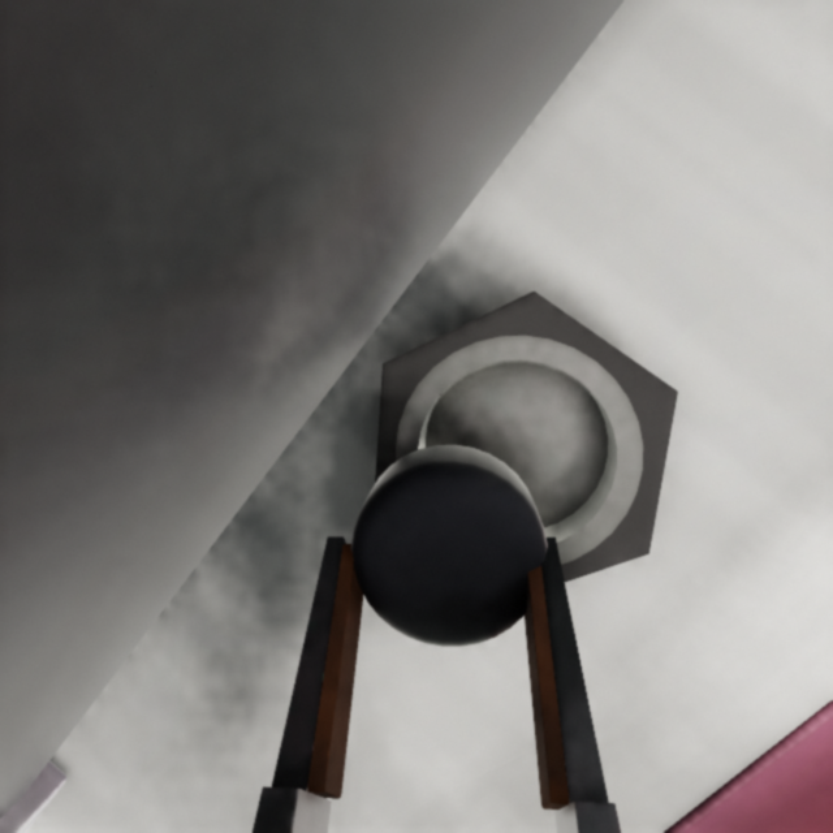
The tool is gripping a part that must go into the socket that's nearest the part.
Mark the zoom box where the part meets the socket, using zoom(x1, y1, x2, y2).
zoom(180, 240, 680, 740)
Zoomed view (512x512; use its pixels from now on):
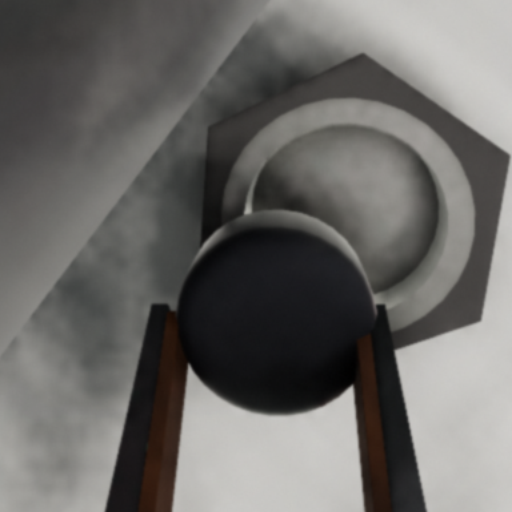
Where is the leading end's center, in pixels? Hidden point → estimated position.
(276, 294)
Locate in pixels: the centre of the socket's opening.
(342, 223)
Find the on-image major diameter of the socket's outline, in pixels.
204 px
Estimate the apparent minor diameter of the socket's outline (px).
193 px
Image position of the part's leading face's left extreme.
(189, 281)
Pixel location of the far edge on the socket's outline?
(327, 315)
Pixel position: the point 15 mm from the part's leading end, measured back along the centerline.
(274, 321)
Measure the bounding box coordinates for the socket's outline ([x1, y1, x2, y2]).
[244, 123, 448, 316]
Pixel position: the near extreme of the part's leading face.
(289, 208)
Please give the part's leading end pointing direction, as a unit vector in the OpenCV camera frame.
[0.09, -0.19, 0.98]
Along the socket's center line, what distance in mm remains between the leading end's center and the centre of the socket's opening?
Unclear when looking along the axis: roughly 1 to 15 mm. A look from the side would help.
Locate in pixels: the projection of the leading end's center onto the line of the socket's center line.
(343, 231)
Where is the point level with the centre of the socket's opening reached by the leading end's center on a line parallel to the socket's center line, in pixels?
(279, 283)
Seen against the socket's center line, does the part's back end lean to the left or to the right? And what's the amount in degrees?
Right, 4.9 degrees
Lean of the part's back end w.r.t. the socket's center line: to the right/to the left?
Right
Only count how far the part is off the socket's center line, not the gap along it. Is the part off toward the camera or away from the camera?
away from the camera
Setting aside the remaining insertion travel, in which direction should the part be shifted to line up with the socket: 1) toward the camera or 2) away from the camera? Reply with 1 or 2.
1
